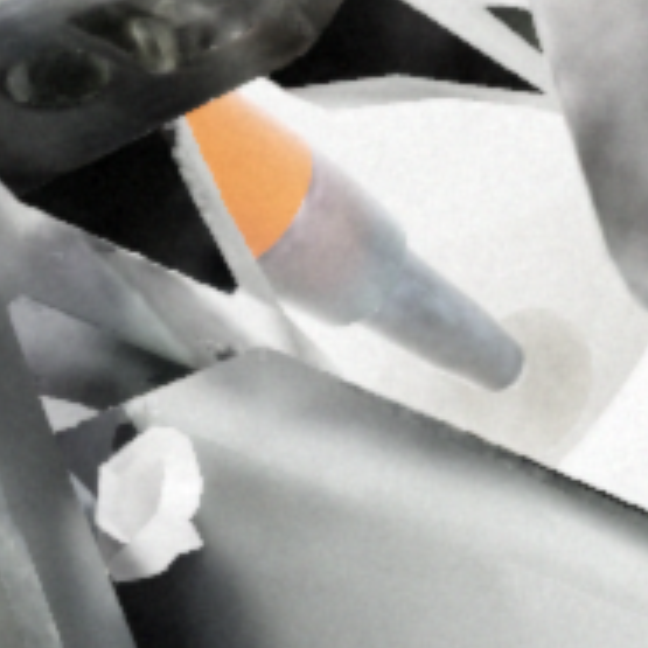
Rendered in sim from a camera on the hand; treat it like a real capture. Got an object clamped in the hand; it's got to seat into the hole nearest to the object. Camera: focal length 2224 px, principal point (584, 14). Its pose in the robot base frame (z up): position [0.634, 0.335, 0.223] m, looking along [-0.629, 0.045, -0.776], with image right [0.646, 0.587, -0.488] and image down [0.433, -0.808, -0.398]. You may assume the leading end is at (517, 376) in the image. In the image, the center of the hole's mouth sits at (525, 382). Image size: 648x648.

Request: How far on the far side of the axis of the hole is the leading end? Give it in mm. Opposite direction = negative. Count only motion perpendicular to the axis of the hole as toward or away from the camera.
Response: 0

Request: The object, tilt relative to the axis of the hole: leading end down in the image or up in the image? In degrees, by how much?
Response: 4° down

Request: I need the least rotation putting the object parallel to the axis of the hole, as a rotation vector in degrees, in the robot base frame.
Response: [2, 12, 0]

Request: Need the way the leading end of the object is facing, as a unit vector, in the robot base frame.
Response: [0.20, -0.04, -0.98]

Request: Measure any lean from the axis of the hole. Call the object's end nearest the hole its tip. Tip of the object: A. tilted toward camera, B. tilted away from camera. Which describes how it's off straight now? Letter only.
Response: A
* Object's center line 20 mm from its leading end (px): (378, 282)
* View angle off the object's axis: 47°
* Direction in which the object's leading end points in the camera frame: [0.59, 0.51, 0.63]
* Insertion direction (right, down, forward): [0.49, 0.40, 0.78]
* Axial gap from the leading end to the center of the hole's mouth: 1 mm
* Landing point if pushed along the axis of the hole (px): (524, 379)
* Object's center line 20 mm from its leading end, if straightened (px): (397, 312)
